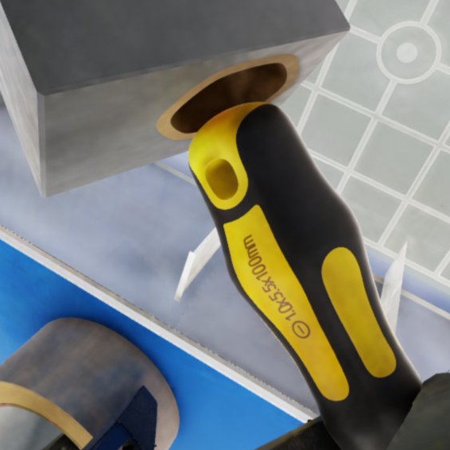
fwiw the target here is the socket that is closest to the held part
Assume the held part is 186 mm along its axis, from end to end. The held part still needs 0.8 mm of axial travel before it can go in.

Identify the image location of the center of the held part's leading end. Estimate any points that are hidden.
(226, 114)
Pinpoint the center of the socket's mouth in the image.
(231, 100)
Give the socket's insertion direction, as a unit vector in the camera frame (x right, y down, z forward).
[-0.45, -0.87, 0.20]
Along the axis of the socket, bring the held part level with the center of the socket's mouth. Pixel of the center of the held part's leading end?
(224, 111)
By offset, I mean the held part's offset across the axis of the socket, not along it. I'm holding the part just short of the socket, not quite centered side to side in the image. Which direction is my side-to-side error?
Leftward.
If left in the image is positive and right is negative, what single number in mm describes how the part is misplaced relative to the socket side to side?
+2.2 mm
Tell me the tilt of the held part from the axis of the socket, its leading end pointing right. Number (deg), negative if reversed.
0
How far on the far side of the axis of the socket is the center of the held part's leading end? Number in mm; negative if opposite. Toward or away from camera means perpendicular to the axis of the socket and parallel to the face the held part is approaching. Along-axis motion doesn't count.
4.7
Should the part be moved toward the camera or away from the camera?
toward the camera
